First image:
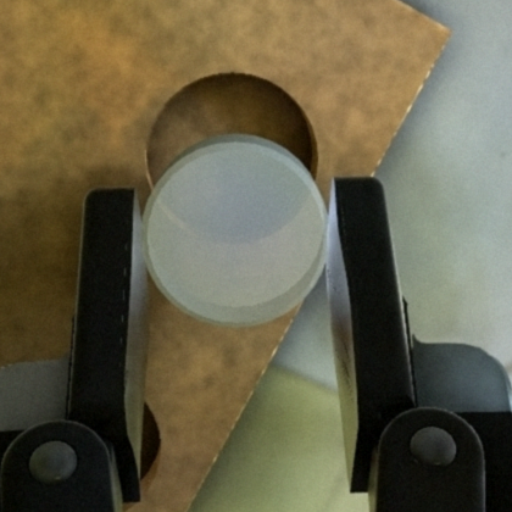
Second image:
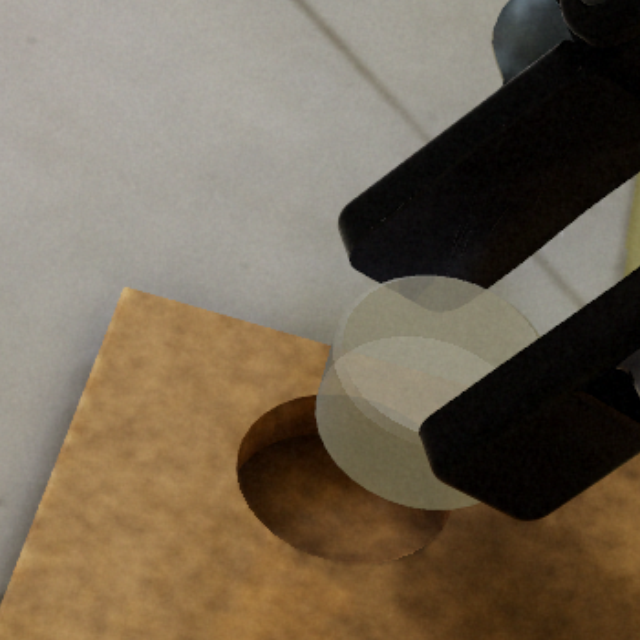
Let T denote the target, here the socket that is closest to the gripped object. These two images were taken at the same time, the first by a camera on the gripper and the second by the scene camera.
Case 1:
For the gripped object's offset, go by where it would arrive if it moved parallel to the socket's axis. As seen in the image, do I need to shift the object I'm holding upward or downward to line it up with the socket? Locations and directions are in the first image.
upward

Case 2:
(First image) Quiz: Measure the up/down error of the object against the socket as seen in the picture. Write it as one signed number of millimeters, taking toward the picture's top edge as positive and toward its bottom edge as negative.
-8 mm

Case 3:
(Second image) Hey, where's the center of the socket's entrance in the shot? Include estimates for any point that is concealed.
(345, 477)

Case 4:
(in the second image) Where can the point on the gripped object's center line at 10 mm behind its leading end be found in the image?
(439, 371)

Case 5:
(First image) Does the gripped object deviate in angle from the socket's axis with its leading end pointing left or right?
right

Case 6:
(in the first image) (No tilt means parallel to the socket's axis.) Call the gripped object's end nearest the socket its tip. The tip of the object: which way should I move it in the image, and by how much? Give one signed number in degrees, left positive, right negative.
4°

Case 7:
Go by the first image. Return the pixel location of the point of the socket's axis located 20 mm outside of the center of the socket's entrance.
(240, 178)

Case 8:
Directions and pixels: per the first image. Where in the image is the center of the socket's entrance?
(232, 159)

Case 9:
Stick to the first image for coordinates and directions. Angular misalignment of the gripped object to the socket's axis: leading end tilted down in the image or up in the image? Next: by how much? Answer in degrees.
down, 1 deg

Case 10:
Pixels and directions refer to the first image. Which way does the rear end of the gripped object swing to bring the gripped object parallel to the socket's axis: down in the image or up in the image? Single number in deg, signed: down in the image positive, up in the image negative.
1

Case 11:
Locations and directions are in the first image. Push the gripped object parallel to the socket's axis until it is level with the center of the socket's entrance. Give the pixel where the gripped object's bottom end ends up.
(232, 210)

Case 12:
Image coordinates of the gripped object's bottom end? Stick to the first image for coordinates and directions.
(236, 221)

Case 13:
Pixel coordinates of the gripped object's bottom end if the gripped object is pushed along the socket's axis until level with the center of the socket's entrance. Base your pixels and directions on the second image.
(408, 470)

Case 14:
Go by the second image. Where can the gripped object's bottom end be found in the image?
(422, 421)

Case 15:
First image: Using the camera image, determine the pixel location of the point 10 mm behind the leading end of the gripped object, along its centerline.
(236, 233)

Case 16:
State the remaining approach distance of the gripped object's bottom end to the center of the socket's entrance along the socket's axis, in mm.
10 mm

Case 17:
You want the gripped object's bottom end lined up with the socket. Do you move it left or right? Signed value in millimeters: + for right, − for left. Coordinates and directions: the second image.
-7

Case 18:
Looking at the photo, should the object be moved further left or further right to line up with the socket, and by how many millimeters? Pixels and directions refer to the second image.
Further left, 7 mm

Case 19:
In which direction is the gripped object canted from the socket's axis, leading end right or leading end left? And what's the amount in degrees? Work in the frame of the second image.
left, 1 deg
